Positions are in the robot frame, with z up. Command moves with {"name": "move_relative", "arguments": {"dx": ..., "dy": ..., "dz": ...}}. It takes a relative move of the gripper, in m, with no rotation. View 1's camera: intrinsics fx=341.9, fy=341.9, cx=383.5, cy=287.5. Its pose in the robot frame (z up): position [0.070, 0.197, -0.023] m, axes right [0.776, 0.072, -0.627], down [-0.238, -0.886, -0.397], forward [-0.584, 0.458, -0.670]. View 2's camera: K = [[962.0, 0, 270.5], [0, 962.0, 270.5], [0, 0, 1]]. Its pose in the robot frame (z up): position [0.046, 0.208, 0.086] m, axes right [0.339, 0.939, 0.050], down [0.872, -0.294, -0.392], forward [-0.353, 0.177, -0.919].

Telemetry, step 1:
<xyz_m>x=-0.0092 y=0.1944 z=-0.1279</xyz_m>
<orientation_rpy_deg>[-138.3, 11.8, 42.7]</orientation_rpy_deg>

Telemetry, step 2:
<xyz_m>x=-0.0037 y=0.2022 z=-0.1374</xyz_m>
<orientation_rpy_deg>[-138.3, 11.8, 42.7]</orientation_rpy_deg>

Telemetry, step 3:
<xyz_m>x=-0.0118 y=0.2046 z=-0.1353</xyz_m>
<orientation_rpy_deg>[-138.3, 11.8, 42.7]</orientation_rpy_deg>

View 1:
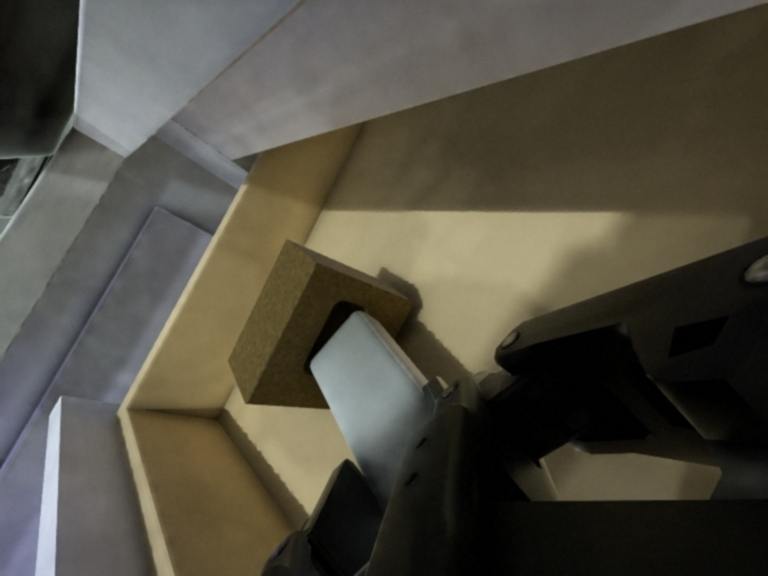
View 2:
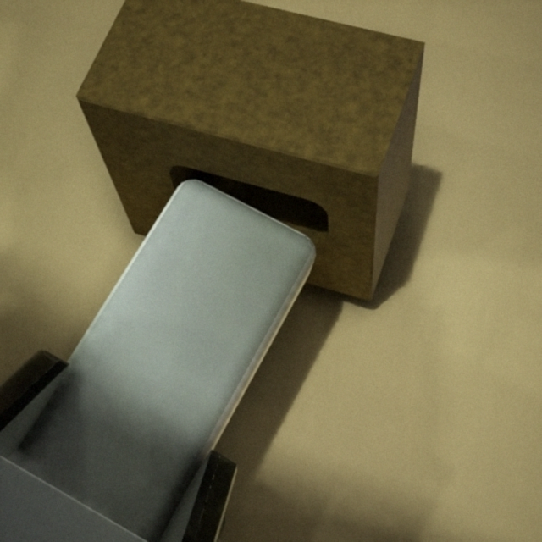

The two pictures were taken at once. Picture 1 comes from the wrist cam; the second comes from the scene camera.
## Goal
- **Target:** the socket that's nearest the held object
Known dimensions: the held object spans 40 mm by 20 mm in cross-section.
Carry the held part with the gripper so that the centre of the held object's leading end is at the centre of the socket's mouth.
{"name": "move_relative", "arguments": {"dx": -0.0030, "dy": 0.0002, "dz": 0.0012}}
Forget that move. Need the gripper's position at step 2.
x=-0.0037 y=0.2022 z=-0.1374
